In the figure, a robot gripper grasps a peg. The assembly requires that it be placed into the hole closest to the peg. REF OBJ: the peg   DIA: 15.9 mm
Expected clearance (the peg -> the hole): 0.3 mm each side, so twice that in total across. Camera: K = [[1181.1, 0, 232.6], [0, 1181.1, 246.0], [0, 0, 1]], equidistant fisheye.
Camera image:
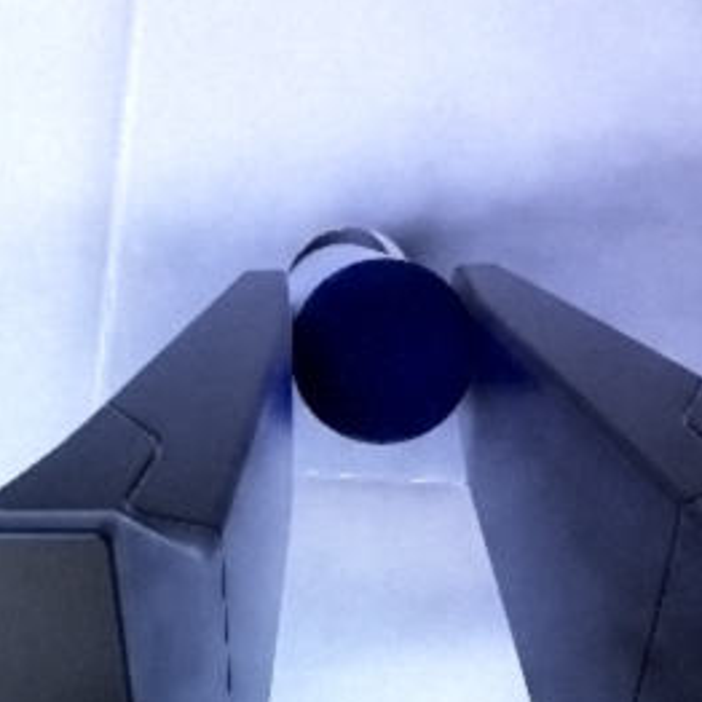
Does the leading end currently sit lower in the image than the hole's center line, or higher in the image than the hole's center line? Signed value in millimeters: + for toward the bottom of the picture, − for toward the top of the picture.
1

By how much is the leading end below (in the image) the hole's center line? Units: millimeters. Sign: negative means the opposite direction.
1

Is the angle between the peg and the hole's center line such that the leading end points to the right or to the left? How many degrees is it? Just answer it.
right, 4°

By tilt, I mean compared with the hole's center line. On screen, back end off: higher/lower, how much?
Higher, 3°

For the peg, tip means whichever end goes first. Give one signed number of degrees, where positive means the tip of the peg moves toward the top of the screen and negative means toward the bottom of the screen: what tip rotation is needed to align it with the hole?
3

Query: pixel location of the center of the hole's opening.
(350, 293)

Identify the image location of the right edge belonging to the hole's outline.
(415, 292)

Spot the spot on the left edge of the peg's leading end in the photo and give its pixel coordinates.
(279, 307)

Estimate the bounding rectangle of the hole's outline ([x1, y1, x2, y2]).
[285, 228, 414, 357]

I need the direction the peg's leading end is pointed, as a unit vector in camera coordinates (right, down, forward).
[0.02, -0.03, 1.00]

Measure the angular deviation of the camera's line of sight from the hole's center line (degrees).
11°

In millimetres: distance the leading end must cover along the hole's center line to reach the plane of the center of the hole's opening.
Can't tell exactly from nearly end-on: about 0 to 12 mm. A look from the side would settle it.

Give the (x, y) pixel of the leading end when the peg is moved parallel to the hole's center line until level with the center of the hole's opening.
(339, 303)

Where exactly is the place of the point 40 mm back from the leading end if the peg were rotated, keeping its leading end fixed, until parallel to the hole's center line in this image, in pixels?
(405, 365)
